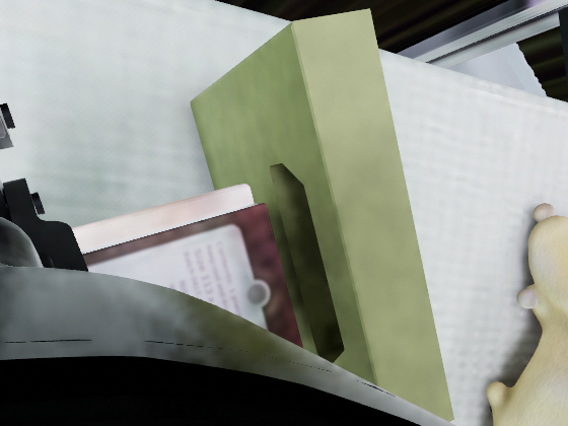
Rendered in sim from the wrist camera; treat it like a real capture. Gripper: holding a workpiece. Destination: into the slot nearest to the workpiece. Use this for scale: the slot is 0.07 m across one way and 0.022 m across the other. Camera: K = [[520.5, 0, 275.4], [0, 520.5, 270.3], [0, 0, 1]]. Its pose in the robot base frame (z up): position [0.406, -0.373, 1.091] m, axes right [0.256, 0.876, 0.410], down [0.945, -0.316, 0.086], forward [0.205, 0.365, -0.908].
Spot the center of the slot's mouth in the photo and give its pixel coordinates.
(308, 267)
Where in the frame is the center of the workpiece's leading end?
(274, 278)
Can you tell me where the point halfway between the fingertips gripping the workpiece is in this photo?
(44, 354)
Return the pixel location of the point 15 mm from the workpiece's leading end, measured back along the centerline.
(235, 292)
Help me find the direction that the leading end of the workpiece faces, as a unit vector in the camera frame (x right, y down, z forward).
[0.87, -0.31, 0.38]
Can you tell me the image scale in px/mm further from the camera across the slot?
1.3
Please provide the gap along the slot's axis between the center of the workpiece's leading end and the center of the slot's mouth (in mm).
7.7 mm
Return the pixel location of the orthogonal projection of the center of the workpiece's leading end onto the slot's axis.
(288, 274)
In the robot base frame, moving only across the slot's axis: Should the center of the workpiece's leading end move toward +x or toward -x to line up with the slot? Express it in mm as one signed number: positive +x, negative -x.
-2.8
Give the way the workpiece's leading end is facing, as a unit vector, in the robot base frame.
[0.01, 1.00, -0.01]
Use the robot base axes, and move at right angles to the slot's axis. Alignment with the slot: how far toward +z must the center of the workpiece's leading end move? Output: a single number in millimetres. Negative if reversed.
+12.9
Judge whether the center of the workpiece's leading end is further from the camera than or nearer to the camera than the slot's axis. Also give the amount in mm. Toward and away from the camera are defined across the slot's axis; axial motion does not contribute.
further, 13.2 mm
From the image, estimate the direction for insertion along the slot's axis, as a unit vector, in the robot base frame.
[0.00, 1.00, 0.00]
